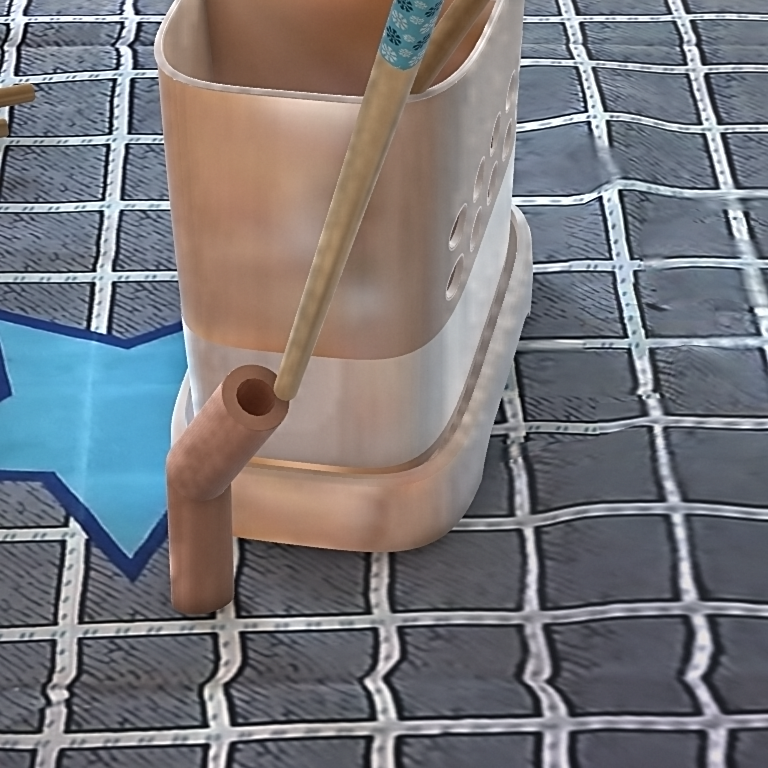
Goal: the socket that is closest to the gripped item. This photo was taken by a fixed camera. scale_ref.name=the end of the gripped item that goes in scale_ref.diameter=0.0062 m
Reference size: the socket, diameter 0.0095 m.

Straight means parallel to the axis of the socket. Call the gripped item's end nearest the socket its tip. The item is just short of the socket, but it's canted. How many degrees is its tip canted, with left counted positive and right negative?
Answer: -10°

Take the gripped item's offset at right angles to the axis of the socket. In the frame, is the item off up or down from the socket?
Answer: up

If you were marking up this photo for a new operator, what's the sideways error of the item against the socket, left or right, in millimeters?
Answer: Right, 7 mm

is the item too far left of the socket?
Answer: no
